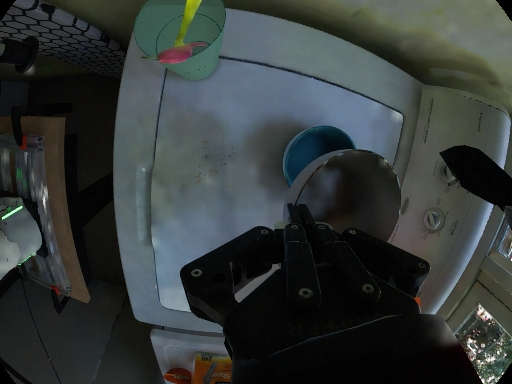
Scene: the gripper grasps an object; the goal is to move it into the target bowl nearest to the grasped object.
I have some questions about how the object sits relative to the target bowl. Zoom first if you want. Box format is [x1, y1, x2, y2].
[200, 70, 390, 260]
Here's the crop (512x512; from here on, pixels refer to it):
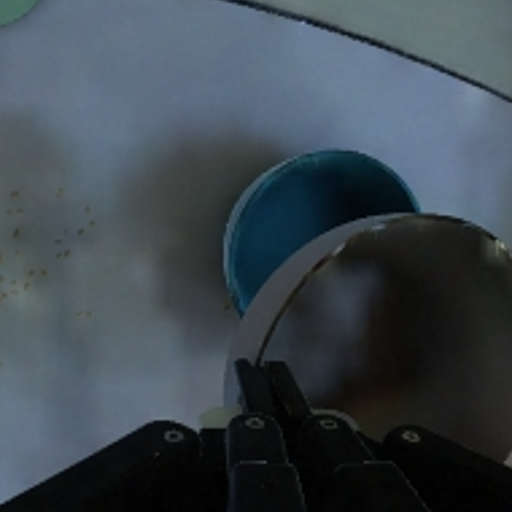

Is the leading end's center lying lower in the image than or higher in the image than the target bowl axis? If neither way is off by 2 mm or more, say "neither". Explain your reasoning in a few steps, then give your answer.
Leading end at (338, 342), target bowl at (336, 262)
Gap along the axis ≈ 68.0 mm
Pushed straight in, it lands at (283, 296)
Its miss has a component of 33.5 px down in the image
Scale that way ≈ 1.87 px/mm
Offset = 33.5 / 1.87 = 17.9 mm
Answer: lower

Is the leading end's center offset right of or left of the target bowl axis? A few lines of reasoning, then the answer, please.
Leading end at (338, 342), target bowl at (336, 262)
Gap along the axis ≈ 68.0 mm
Pushed straight in, it lands at (283, 296)
Its miss has a component of 50.0 px left
Scale that way ≈ 1.75 px/mm
Offset = 50.0 / 1.75 = 28.6 mm
Answer: left
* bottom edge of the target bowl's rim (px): (326, 361)
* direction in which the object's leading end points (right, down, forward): [-0.12, -0.27, 0.96]
